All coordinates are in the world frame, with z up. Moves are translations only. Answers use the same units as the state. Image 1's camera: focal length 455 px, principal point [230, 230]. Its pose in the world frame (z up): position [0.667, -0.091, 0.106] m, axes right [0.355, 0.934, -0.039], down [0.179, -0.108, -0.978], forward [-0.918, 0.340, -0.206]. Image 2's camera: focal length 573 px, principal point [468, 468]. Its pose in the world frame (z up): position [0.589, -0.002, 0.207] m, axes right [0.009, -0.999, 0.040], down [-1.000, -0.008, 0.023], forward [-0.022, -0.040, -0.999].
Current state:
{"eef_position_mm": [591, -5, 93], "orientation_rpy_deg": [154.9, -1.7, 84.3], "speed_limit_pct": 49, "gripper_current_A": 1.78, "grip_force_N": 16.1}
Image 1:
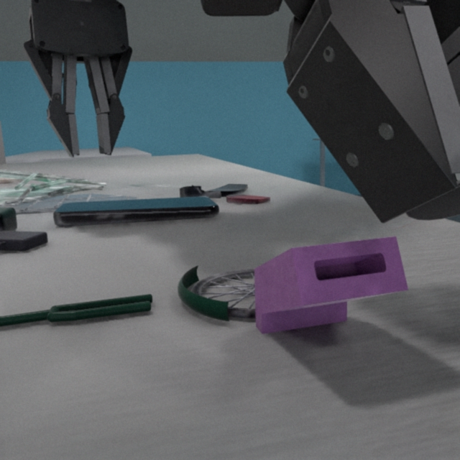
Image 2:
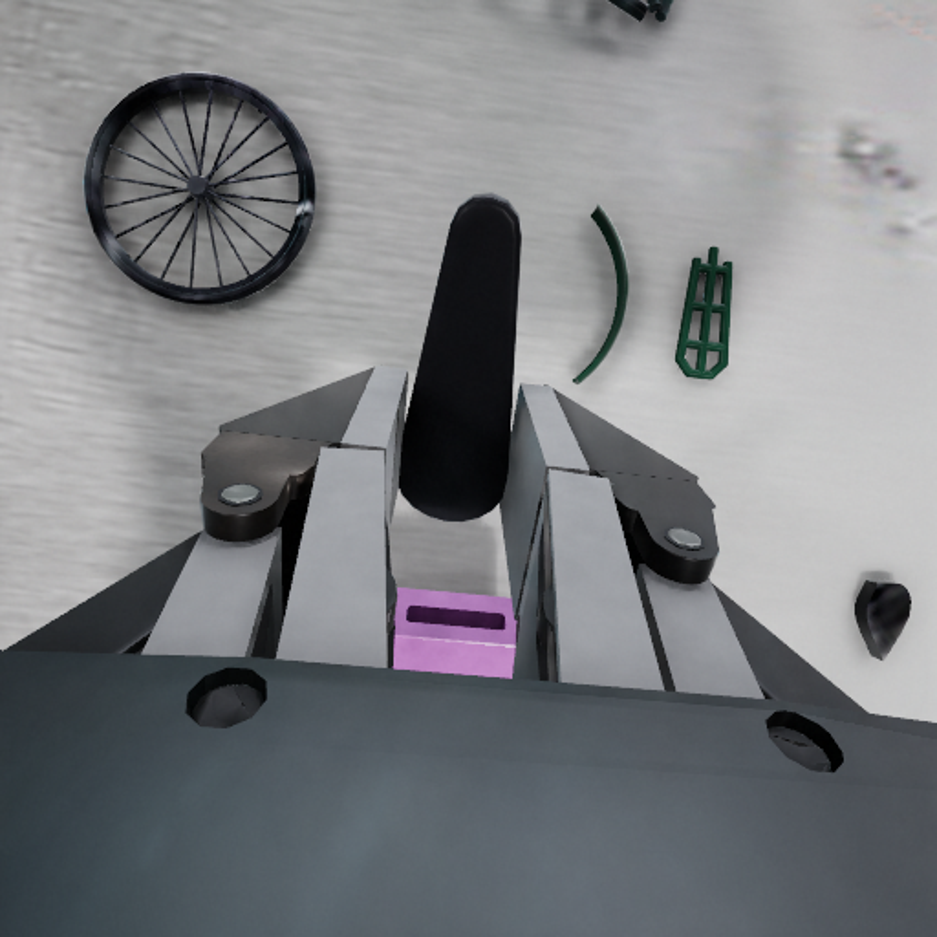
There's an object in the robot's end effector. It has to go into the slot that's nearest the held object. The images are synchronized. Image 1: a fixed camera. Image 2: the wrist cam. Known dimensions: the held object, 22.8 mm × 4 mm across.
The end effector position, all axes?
[591, -5, 93]
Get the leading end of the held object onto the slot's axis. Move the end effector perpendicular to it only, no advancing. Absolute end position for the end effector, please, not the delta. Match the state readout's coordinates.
[594, -11, 86]
